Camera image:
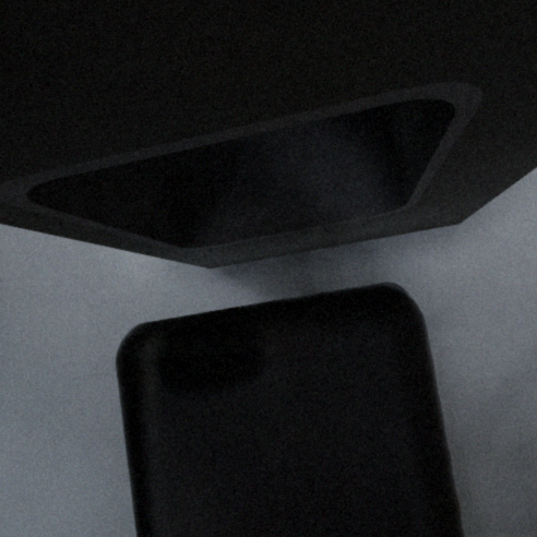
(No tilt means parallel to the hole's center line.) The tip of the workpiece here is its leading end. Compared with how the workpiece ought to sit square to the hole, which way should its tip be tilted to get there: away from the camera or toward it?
Away from the camera

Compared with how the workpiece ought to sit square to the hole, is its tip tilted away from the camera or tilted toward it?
Toward it

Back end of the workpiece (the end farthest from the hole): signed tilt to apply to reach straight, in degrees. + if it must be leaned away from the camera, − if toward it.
-2°

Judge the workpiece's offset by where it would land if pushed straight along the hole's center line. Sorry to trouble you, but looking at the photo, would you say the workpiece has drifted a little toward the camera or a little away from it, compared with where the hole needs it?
away

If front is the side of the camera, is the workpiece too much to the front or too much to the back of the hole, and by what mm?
Too much to the back, 13 mm.

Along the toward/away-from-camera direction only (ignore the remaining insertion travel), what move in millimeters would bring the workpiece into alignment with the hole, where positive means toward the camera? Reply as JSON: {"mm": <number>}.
{"mm": 13}
